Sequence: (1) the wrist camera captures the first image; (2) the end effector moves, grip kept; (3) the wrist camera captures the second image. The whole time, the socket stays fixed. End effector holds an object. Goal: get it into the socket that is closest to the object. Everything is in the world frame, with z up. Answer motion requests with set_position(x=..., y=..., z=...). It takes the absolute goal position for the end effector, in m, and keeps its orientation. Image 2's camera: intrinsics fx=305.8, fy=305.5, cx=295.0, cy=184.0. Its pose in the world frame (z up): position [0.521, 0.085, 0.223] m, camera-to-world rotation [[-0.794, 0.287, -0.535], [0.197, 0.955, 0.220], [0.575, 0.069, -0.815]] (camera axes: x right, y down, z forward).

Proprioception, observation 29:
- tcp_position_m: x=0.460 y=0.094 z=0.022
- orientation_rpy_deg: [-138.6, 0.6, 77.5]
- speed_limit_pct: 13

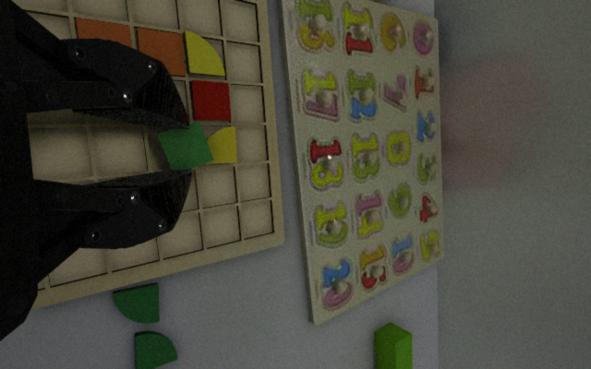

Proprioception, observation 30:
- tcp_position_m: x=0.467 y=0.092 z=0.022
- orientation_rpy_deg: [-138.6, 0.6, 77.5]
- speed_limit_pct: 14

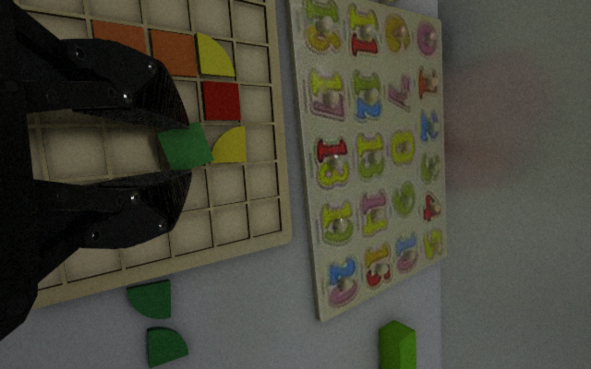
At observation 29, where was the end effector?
x=0.460 y=0.094 z=0.022
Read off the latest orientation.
[-138.6, 0.6, 77.5]
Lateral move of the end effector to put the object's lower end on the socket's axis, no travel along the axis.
set_position(x=0.465, y=0.092, z=0.022)
